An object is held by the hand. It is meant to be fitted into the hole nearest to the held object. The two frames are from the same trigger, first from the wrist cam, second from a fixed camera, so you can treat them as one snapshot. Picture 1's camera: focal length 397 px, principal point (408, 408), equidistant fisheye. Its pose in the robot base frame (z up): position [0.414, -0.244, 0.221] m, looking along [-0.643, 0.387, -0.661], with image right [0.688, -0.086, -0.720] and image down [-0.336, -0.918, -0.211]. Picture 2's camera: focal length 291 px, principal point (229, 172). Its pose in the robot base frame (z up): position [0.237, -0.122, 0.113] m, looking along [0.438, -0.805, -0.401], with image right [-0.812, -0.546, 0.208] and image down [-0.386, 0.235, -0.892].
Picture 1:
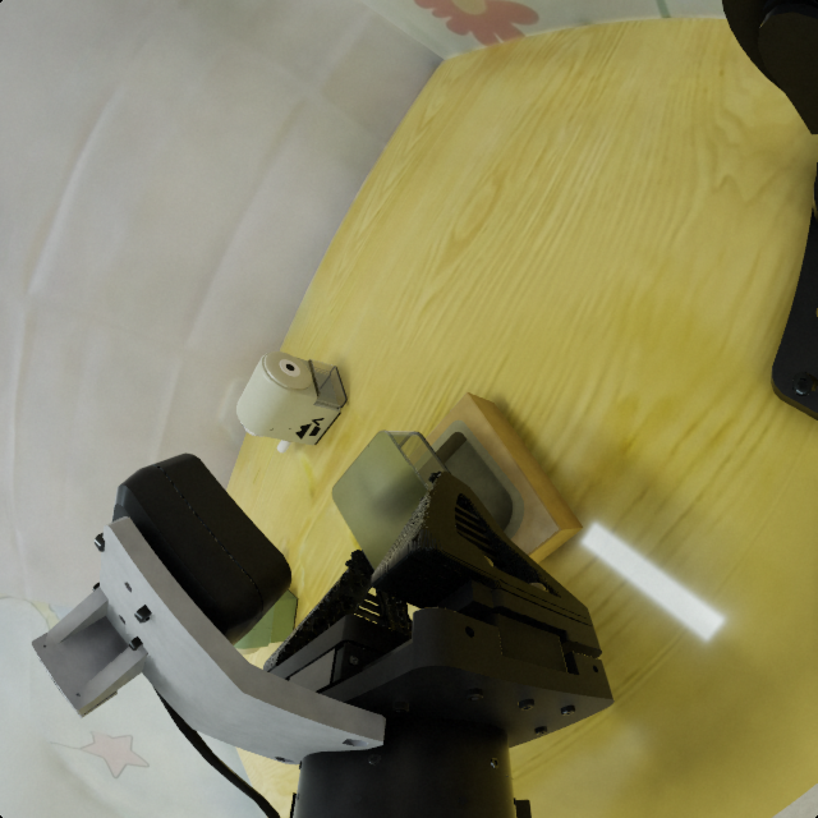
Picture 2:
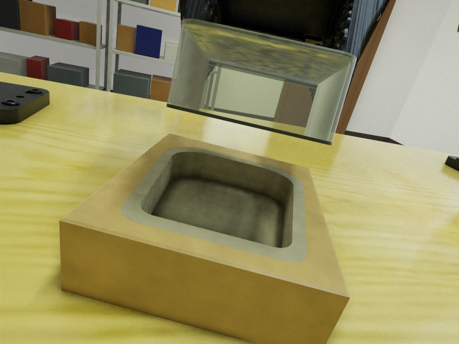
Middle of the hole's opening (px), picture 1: (454, 500)
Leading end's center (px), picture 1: (419, 507)
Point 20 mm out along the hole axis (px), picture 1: (428, 499)
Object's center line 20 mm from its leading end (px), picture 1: (392, 513)
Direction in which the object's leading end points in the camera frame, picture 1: [0.61, 0.06, 0.79]
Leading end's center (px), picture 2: (249, 125)
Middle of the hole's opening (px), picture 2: (227, 187)
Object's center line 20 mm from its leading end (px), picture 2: (262, 69)
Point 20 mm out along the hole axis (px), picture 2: (238, 139)
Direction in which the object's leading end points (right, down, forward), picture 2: [-0.22, 0.96, 0.18]
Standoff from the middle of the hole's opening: 25.4 mm
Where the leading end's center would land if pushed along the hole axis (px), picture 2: (234, 185)
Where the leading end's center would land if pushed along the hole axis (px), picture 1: (454, 508)
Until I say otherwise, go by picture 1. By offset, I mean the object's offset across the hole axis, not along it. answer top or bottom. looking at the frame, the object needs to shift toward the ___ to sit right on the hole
top
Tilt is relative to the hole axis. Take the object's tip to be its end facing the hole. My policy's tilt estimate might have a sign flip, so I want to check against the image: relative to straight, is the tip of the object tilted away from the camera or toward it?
The tip is tilted away from the camera.
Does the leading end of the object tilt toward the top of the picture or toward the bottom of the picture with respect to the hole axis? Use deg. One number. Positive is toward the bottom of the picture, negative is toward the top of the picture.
-10
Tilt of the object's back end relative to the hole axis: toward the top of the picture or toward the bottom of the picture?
Down
